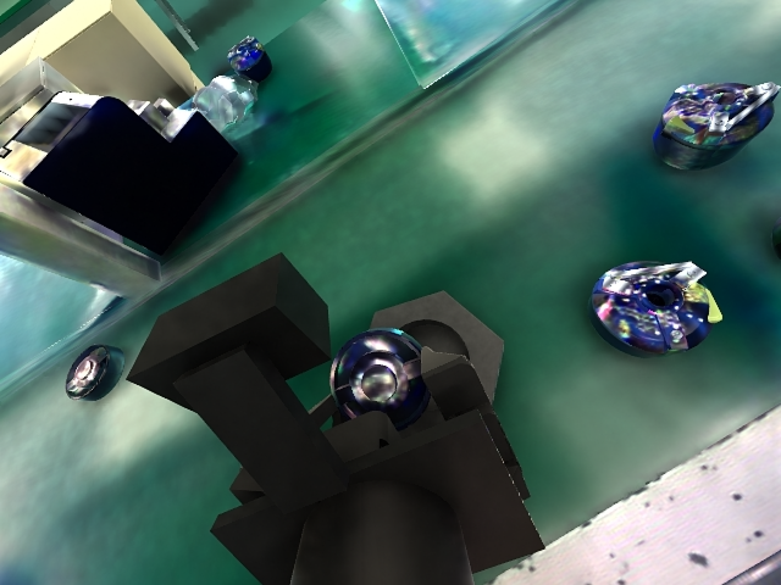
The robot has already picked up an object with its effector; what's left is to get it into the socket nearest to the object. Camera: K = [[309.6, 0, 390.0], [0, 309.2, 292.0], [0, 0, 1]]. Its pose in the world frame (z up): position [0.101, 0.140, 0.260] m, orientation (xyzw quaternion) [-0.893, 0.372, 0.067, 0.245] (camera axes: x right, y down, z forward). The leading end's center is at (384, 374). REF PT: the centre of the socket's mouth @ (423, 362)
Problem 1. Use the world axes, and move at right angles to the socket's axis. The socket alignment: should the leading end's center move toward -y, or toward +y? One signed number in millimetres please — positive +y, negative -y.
-6.2
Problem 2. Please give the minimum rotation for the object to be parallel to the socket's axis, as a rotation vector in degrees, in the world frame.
[-23, 10, 0]
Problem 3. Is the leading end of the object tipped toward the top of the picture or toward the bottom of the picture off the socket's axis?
up
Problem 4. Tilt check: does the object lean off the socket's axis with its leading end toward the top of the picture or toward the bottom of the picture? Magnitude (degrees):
up, 23°
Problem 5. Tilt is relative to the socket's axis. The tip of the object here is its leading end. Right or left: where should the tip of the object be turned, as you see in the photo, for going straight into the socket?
right
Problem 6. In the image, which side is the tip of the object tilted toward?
Left
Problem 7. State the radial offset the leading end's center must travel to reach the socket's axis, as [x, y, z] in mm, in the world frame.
[24.4, -6.2, 0.0]
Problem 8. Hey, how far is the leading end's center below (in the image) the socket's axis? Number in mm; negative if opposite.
11.5
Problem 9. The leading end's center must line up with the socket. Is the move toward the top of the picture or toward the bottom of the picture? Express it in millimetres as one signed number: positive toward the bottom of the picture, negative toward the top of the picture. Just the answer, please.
-11.5
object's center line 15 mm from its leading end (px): (380, 380)
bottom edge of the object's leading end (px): (387, 422)
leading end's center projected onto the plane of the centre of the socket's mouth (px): (394, 379)
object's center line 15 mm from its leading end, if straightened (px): (377, 371)
